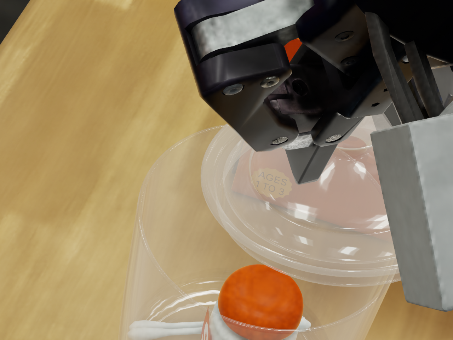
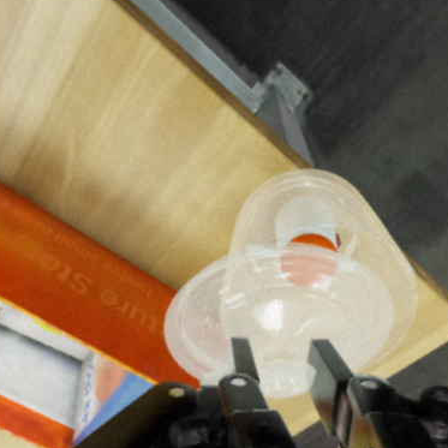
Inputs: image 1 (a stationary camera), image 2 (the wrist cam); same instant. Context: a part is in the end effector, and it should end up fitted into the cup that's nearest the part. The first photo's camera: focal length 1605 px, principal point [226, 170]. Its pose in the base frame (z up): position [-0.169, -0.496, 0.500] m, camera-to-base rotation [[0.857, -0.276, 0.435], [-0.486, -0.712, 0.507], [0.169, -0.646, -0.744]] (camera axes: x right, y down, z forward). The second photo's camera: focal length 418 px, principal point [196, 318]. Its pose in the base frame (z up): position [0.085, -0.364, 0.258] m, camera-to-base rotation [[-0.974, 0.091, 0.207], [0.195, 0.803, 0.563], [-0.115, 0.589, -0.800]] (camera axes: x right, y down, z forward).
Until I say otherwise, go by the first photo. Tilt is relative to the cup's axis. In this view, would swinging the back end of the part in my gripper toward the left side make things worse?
Yes
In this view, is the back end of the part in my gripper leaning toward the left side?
Yes
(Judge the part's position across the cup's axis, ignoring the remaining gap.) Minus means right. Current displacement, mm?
-20.6 mm
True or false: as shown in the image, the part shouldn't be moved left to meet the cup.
False
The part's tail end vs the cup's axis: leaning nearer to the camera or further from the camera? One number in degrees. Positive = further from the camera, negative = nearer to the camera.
+7
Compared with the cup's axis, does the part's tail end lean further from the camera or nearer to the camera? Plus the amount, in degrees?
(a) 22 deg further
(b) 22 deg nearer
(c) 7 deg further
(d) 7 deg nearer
c
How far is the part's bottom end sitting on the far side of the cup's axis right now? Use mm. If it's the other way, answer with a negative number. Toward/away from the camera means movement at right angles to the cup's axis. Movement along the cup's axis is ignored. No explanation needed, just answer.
+6.1
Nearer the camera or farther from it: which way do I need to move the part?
Nearer the camera.
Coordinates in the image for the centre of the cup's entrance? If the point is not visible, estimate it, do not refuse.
[270, 222]
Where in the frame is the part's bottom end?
[343, 200]
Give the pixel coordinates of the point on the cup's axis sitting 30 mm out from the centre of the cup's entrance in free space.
[288, 163]
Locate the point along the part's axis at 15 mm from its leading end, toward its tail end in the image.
[346, 165]
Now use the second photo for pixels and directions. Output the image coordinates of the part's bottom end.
[273, 317]
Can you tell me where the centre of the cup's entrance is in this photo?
[314, 313]
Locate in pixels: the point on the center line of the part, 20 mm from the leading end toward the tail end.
[277, 354]
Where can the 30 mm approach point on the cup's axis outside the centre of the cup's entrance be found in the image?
[322, 355]
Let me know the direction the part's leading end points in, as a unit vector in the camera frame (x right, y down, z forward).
[0.03, -0.75, 0.66]
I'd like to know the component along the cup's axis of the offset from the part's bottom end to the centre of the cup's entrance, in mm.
14.5
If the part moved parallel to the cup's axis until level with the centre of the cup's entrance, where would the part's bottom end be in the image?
[272, 299]
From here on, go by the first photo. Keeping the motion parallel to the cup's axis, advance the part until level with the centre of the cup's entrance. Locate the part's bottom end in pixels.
[333, 228]
